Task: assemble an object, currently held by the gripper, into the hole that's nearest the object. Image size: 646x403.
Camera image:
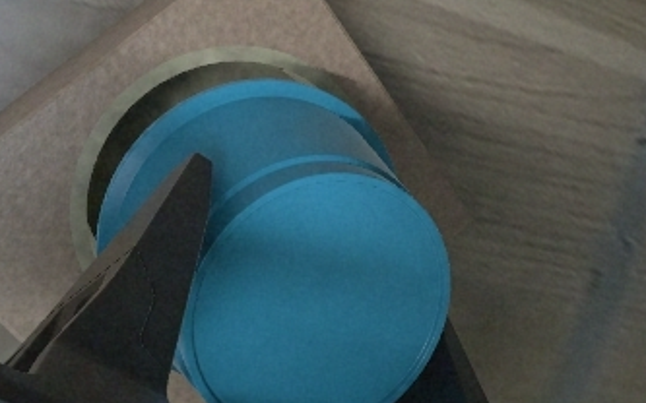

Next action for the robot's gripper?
It's lined up and straight, so push it straight in.
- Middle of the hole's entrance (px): (233, 203)
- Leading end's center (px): (256, 232)
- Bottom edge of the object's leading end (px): (256, 374)
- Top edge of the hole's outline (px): (232, 61)
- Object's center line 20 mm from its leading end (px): (284, 265)
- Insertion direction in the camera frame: [-0.30, -0.18, 0.94]
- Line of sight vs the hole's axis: 23 degrees
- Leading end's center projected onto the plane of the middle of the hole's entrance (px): (230, 199)
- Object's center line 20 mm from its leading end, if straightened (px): (281, 264)
